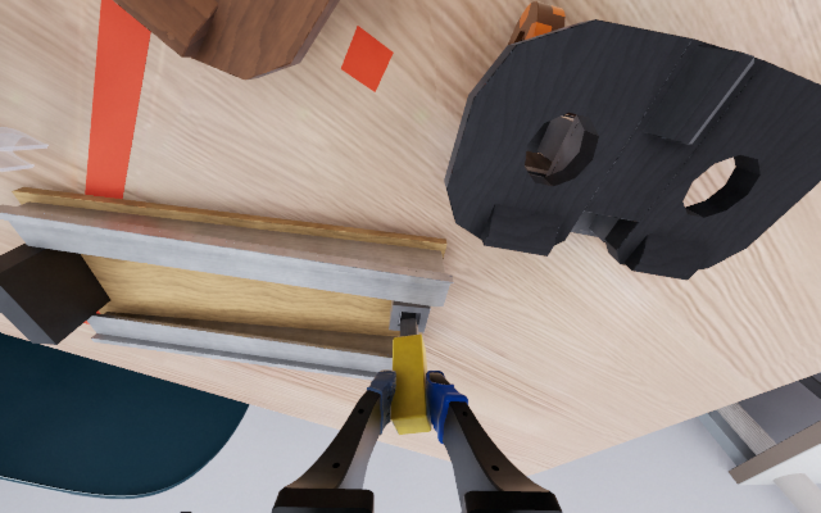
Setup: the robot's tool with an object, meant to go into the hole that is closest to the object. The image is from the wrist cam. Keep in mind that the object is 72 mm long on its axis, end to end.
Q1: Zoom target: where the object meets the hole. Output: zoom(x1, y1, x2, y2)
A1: zoom(350, 260, 480, 390)
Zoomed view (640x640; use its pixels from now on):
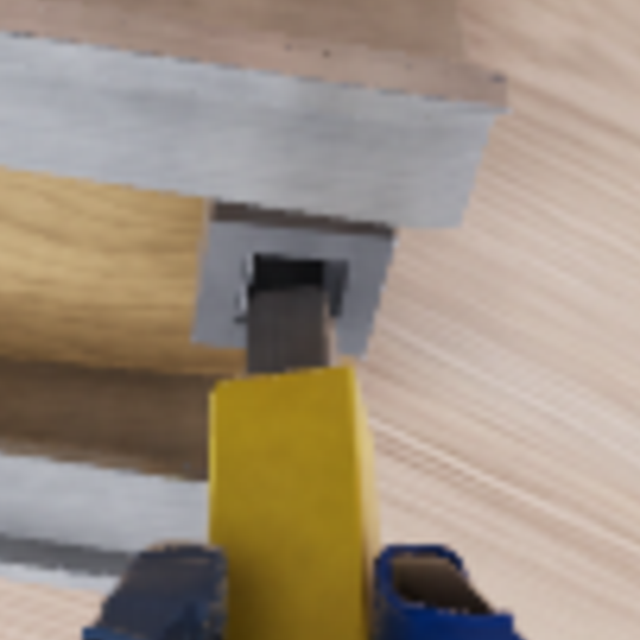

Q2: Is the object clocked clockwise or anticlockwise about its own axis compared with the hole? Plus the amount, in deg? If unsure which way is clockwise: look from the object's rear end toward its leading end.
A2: Can't tell exactly from this view: probably between 13° anticlockwise and 42° anticlockwise. I'd look again from closer, or from another side.

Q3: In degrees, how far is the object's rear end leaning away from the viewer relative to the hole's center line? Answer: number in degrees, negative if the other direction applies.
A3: 0

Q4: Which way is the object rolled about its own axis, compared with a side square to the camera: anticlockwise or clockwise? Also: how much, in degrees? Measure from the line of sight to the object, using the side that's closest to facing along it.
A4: Unclear from this view: somewhere between 6° anticlockwise and 35° anticlockwise. A closer look or another angle would help.

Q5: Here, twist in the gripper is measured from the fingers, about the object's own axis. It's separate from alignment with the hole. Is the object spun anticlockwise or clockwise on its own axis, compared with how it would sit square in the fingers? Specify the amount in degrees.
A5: Can't tell exactly from this view: probably between 4° anticlockwise and 32° anticlockwise. A closer look or another angle would help.
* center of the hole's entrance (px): (291, 293)
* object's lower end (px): (292, 308)
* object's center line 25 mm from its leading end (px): (295, 451)
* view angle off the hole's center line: 49°
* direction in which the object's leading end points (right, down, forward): [-0.02, -0.59, 0.81]
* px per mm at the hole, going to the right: 6.5
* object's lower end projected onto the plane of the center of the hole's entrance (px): (291, 294)
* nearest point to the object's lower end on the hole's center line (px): (291, 308)
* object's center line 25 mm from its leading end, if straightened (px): (293, 450)
